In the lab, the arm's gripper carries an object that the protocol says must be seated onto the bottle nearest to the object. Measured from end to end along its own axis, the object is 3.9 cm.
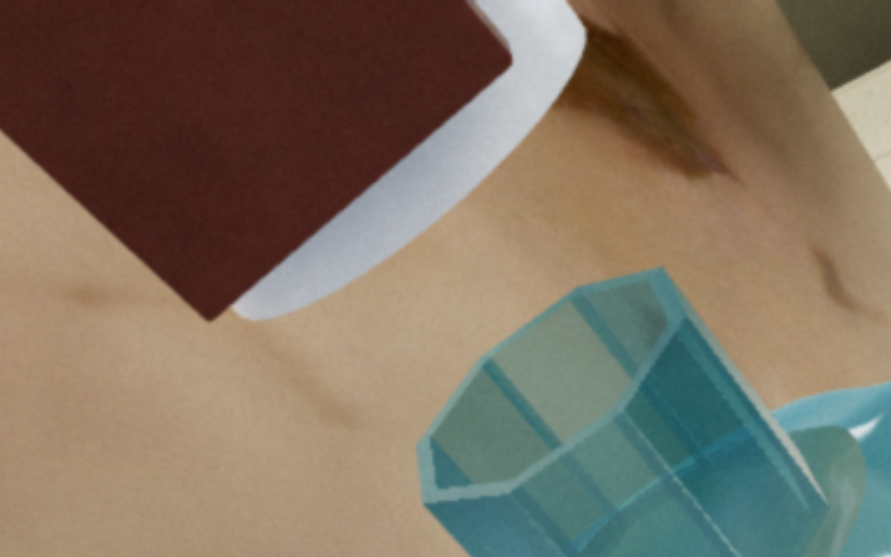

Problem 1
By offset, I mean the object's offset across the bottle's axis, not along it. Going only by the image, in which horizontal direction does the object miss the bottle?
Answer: Rightward
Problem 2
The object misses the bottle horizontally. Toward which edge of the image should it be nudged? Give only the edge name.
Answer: left
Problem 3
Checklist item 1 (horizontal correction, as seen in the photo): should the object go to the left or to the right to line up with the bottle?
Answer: Left
